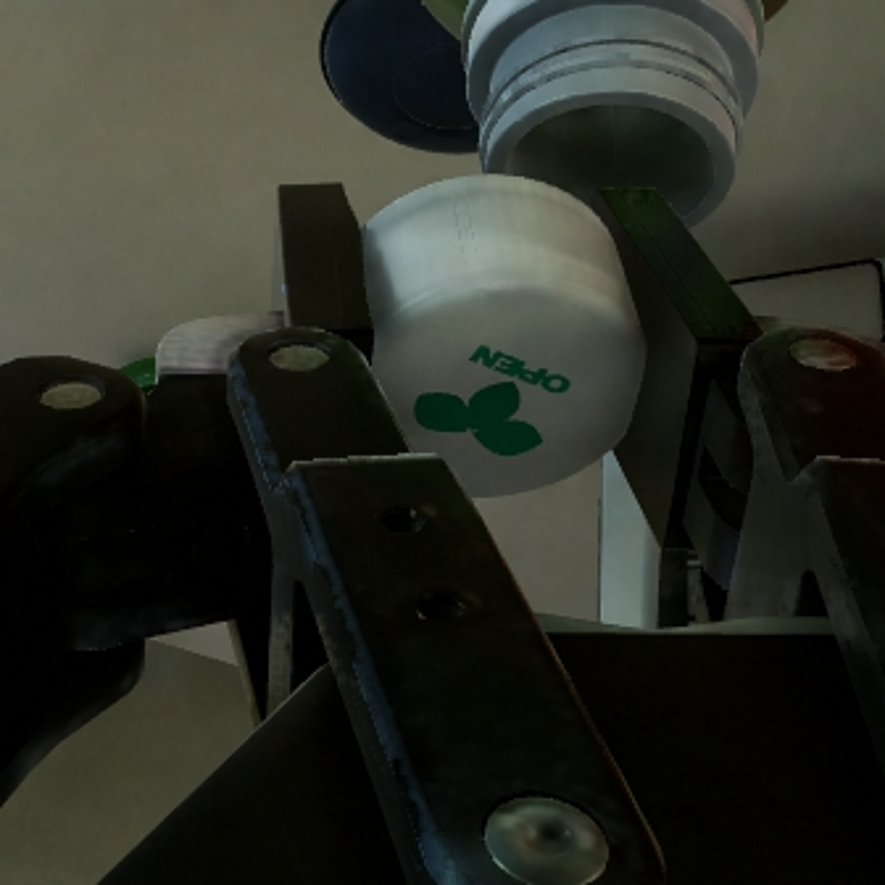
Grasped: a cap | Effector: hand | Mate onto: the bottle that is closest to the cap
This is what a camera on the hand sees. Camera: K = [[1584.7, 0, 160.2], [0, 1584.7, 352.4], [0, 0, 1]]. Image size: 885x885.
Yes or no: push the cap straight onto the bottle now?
No. Swing the cap's back end 11° left and 13° away from the camera, pivoting on its leading end. Shift the cap 13.3 mm right and 3.2 mm towards the camera. Then slide it straight on.
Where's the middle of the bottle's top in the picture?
[607, 175]
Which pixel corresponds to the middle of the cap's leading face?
[471, 286]
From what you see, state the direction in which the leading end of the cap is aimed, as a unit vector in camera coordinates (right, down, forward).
[0.01, -0.67, 0.74]
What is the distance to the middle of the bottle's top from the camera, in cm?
17.4 cm
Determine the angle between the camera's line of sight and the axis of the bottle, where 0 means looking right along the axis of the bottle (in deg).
49°
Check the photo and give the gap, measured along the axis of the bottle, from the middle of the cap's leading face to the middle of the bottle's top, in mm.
12.7 mm
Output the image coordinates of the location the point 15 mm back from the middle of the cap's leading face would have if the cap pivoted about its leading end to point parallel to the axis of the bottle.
[462, 406]
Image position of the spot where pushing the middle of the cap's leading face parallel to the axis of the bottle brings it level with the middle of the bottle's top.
[478, 192]
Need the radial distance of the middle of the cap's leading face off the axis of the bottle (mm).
13.7 mm
